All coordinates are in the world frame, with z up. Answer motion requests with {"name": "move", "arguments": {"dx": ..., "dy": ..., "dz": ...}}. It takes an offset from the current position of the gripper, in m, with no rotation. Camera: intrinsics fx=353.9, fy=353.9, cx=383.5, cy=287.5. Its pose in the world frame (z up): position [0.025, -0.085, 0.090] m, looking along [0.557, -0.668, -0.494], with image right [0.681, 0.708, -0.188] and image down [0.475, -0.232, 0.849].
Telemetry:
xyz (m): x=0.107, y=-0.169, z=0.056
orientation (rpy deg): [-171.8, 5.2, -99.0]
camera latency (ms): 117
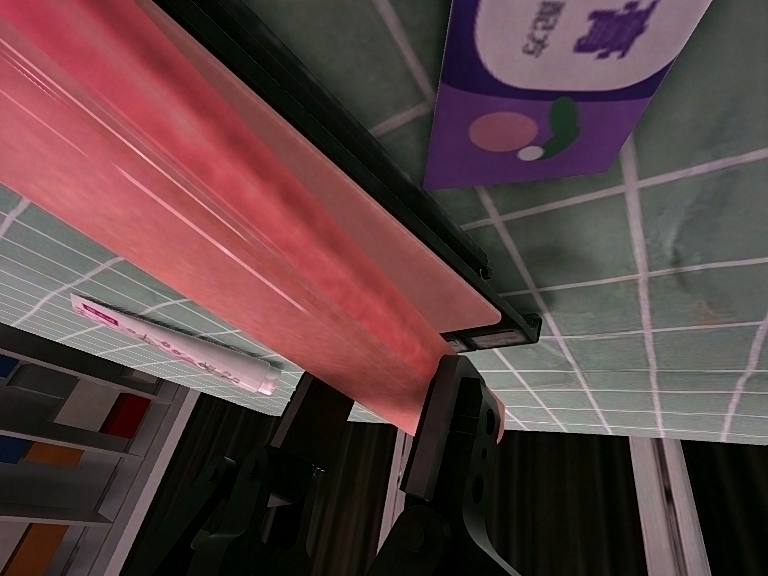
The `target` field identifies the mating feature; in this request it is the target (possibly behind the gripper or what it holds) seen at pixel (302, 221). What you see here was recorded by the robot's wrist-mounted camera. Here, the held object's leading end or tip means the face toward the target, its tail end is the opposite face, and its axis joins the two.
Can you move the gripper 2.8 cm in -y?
{"name": "move", "arguments": {"dx": 0.000, "dy": -0.028, "dz": 0.000}}

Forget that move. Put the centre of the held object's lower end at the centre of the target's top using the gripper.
{"name": "move", "arguments": {"dx": -0.003, "dy": -0.014, "dz": -0.024}}

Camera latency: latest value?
117 ms
